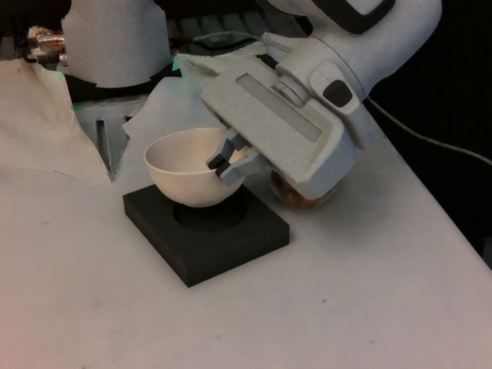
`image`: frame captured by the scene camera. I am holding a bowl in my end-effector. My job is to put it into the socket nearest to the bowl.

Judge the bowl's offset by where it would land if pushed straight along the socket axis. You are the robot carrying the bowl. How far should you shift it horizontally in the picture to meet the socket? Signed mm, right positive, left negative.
+7 mm
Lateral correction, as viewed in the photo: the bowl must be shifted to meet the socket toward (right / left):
Right
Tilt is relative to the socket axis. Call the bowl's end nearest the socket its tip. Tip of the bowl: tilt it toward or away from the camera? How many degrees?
Away, 7°
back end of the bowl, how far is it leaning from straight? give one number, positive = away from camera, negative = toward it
+7°
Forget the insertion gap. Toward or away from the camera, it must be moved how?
Toward the camera
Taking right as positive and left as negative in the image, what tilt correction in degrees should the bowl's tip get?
-3°
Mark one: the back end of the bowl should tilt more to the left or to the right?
right
